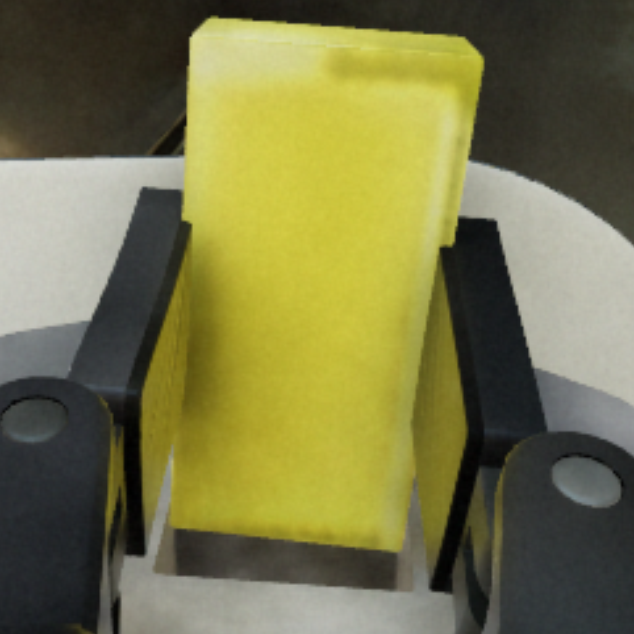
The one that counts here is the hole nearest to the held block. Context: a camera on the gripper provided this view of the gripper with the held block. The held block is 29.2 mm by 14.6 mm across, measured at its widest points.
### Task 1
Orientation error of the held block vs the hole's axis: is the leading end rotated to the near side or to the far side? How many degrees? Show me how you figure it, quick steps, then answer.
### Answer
Leading end at [286, 507]
50 mm back along its center line: [326, 131]
If it were straight, that would be at [302, 135]
The difference has a component of 4.8 px to the far side
At about 2.45 px/mm, that's 4.8 / 2.45 = 2.0 mm
Its rear end leans asin(2.0 / 50) = 2° that way, so its leading end points to the near side
So: Near side, 2°

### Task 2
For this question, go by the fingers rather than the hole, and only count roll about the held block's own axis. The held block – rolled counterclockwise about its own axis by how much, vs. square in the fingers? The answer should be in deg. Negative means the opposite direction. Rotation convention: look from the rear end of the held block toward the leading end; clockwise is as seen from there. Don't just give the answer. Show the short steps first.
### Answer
Across its leading end, its midline runs from [177, 496] to [398, 519]
Square in the fingers, that would run from [177, 496] to [398, 519]
So it's rolled about 0°
So: 0

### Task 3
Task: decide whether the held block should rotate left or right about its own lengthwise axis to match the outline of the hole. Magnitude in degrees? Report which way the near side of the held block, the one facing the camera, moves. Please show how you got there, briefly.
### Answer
Across its leading end, its midline runs from [177, 496] to [398, 519]
Matched to the hole, that would run from [177, 496] to [398, 519]
So it's rolled about 0°
So: 0°

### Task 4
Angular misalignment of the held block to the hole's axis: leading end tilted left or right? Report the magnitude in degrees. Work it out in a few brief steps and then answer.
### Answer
Leading end at [286, 507]
50 mm back along its center line: [326, 131]
If it were straight, that would be at [302, 135]
The difference has a component of 23.6 px right
At about 9.18 px/mm, that's 23.6 / 9.18 = 2.6 mm
Its rear end leans asin(2.6 / 50) = 3° that way, so its leading end points left
So: Left, 3°
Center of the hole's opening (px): [285, 536]
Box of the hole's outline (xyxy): [151, 487, 415, 592]
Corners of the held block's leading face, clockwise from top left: [184, 466], [394, 488], [402, 554], [168, 529]
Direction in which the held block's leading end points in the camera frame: [-0.06, 0.91, 0.42]
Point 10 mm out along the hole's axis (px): [287, 474]
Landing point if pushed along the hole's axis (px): [285, 535]
